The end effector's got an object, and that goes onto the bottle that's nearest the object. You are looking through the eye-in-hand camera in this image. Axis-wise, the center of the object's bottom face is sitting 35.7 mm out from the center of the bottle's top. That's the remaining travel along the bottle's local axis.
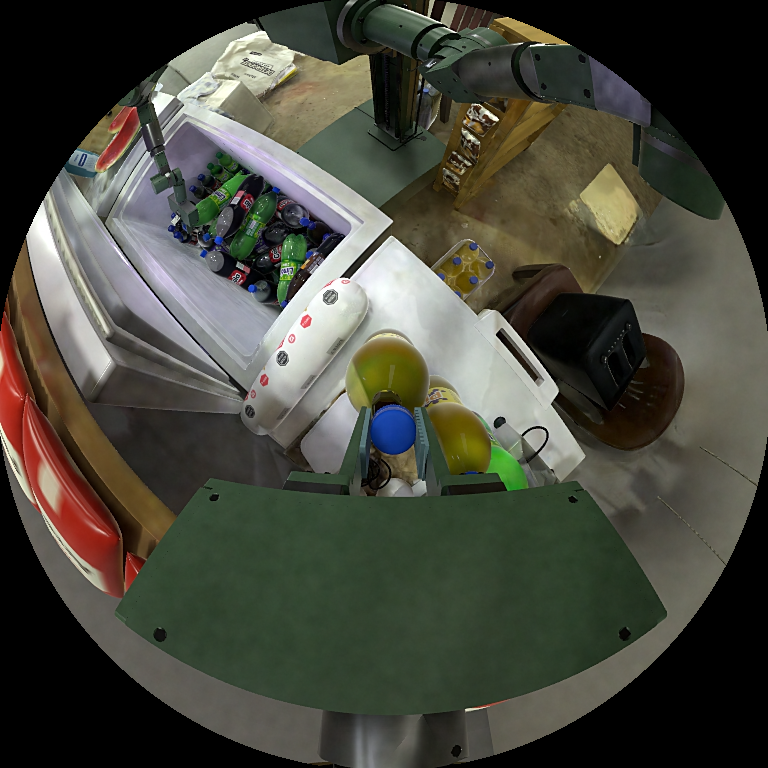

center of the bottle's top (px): [386, 410]
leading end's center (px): [393, 427]
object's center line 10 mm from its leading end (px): [393, 430]
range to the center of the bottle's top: 21.8 cm
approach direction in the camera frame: [0.02, -0.27, 0.96]
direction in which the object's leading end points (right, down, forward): [0.02, -0.04, 1.00]
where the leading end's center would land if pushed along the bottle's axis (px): [392, 408]
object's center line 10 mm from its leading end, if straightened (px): [393, 433]
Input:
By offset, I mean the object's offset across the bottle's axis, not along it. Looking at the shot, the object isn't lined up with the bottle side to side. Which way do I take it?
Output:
Left
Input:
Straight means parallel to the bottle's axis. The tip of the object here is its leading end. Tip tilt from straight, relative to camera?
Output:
13° away from the camera.
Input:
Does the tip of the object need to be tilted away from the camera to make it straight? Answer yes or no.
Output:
no
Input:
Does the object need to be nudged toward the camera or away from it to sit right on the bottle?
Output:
Away from it
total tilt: 13 degrees
